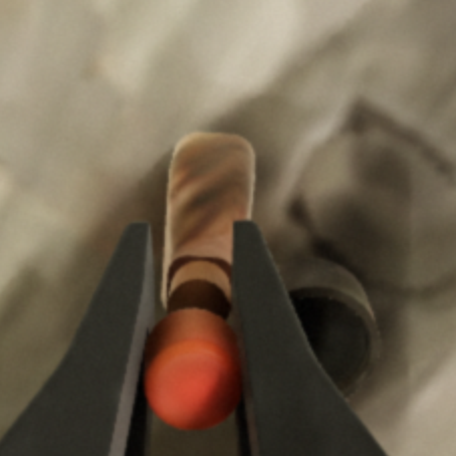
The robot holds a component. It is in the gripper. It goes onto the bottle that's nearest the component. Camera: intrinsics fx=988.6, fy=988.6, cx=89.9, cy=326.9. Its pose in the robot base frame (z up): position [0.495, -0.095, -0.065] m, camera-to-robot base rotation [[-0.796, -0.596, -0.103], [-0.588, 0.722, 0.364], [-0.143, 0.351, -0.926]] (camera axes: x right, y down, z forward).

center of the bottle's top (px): (198, 308)
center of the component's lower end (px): (192, 350)
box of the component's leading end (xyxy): [144, 305, 239, 394]
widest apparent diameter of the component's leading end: 95 px
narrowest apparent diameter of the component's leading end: 88 px
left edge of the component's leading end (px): (145, 345)
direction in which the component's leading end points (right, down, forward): [0.09, -0.32, 0.94]
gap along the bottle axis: 1.68 cm
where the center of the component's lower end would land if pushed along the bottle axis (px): (197, 308)
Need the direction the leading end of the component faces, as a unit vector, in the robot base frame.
[0.02, 0.06, -1.00]
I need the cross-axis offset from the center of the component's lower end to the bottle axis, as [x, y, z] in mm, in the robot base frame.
[-0.1, 0.0, 0.0]
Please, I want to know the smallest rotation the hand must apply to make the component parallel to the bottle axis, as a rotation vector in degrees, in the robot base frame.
[-3, 1, 0]
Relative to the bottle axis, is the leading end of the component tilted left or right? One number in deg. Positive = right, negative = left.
-3
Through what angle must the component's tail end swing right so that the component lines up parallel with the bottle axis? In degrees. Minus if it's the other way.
-3
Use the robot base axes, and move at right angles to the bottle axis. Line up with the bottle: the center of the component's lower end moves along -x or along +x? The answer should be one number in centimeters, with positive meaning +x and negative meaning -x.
-0.01
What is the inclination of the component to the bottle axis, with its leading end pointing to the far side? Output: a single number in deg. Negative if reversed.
2
